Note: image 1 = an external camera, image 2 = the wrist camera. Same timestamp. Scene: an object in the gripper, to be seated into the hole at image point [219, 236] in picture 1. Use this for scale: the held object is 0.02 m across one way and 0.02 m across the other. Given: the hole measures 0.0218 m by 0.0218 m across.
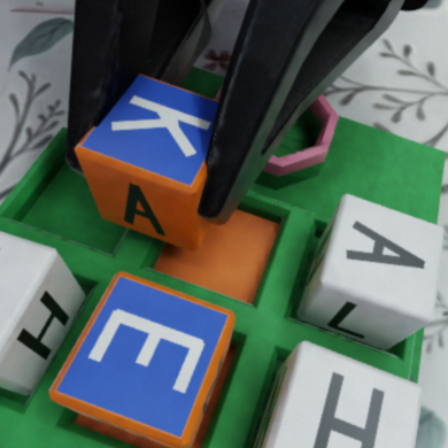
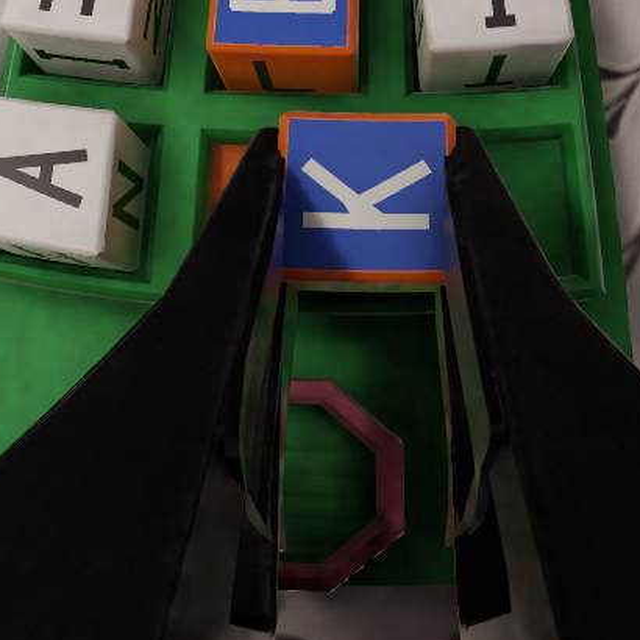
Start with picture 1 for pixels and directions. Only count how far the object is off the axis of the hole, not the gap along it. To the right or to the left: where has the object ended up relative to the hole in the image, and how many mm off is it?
To the left, 9.8 mm
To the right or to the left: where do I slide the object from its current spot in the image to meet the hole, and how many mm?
To the right, 9.8 mm
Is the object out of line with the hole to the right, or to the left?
left
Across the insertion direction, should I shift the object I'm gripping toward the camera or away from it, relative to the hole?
I should shift it toward the camera.
